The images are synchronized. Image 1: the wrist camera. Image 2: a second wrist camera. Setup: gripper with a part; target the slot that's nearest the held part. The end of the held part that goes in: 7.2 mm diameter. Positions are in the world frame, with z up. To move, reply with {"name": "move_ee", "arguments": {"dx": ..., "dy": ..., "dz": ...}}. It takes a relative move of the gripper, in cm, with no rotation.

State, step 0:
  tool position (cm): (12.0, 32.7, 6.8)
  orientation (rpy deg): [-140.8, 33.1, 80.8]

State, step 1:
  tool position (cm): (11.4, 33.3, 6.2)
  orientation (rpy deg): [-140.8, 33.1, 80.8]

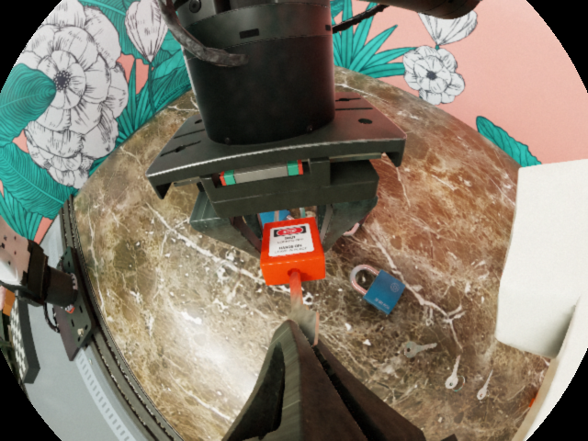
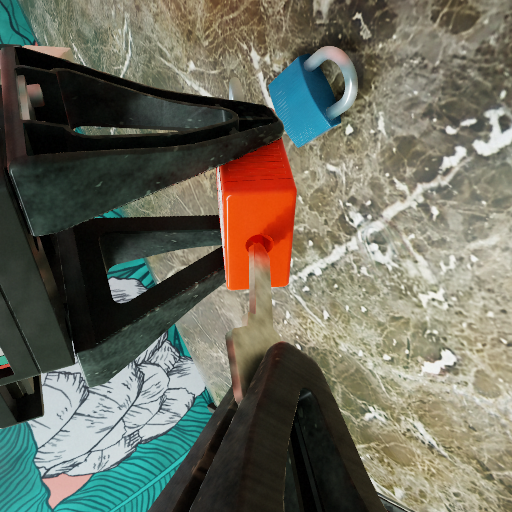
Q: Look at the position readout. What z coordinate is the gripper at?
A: 6.2

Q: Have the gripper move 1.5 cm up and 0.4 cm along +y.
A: {"name": "move_ee", "arguments": {"dx": 0.0, "dy": 0.4, "dz": 1.5}}

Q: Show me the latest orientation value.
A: [-140.8, 33.1, 80.8]
